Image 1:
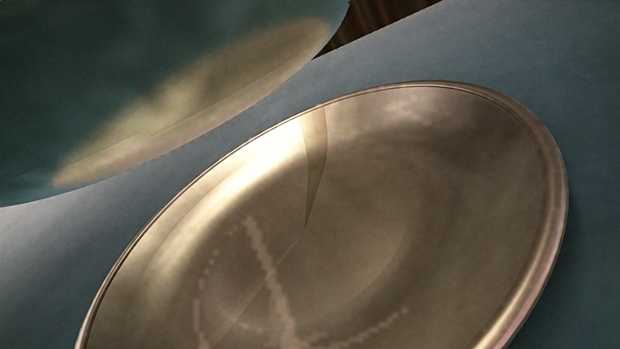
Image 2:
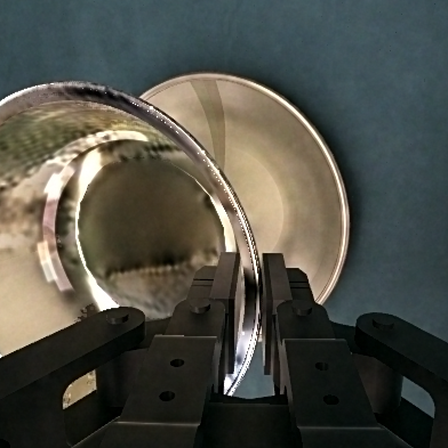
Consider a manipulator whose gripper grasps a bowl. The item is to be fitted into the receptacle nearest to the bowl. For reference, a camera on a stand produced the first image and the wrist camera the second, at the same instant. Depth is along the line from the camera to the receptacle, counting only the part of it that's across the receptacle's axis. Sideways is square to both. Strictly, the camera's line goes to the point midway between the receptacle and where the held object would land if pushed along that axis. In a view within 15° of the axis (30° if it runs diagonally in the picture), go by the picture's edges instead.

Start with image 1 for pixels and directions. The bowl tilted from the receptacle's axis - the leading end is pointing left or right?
left

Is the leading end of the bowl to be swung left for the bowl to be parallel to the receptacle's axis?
no
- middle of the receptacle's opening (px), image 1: (283, 199)
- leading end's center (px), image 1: (179, 106)
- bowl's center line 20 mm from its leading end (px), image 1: (131, 26)
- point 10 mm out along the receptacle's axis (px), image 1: (266, 173)
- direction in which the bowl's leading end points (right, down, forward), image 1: [0.37, 0.81, 0.46]
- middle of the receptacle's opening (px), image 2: (209, 216)
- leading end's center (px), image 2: (149, 240)
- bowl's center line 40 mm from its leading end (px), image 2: (89, 271)
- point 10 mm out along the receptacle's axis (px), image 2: (199, 221)
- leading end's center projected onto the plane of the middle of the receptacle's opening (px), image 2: (193, 218)
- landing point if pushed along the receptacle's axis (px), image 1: (255, 211)

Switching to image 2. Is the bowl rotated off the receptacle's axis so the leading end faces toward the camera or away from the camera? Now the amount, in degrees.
away, 5°

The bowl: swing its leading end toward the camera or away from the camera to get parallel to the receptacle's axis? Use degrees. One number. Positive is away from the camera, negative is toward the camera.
-5
